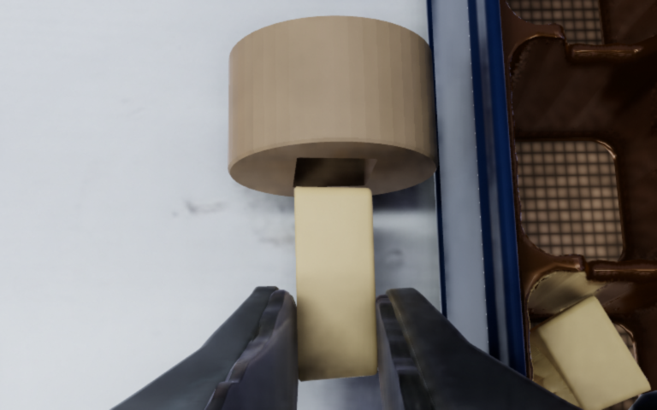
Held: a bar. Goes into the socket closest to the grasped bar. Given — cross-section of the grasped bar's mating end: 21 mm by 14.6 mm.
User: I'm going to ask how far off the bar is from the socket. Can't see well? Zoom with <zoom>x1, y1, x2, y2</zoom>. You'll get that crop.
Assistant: <zoom>150, 80, 480, 410</zoom>
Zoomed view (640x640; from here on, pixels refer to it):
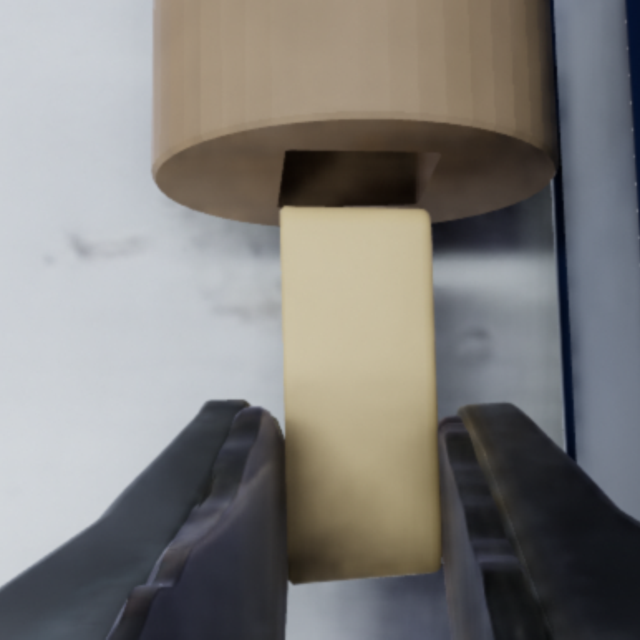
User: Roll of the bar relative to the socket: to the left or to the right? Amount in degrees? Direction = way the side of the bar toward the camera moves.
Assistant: 4° left
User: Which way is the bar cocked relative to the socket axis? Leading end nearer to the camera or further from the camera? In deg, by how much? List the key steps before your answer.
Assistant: If it were straight, the bar would be seen about 75° from end-on
It's seen about 83° from end-on
Its tail end leans 83 - 75 = 8° further from the camera, so its leading end points nearer to the camera
Answer: 8° nearer
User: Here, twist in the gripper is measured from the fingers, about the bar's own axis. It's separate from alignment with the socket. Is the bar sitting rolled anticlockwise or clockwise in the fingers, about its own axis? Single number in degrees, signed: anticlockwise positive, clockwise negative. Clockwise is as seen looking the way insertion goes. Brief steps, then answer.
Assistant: Across its leading end, its midline runs from [283, 217] to [424, 213]
Square in the fingers, that would run from [283, 218] to [424, 213]
So it's rolled about 2° clockwise
Answer: -2
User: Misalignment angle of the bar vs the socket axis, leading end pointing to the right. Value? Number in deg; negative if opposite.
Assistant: -1
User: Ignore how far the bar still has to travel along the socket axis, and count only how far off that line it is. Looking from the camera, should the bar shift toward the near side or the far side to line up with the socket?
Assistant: Far side
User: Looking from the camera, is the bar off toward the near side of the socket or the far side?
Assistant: Near side
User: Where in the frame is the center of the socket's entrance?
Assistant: [355, 180]
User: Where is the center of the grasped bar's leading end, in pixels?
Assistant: [354, 215]
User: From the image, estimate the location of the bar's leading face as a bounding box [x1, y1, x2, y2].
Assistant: [280, 200, 428, 229]
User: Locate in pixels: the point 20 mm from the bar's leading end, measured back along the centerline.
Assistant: [360, 413]
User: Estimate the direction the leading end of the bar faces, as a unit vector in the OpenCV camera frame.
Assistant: [-0.03, -0.99, 0.11]
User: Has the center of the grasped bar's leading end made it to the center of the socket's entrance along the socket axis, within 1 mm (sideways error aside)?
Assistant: no
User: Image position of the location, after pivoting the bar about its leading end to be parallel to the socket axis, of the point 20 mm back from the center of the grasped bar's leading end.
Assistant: [358, 411]
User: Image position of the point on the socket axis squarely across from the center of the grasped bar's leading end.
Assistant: [356, 220]
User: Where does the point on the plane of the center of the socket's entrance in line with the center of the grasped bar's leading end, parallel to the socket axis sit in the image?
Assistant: [353, 175]
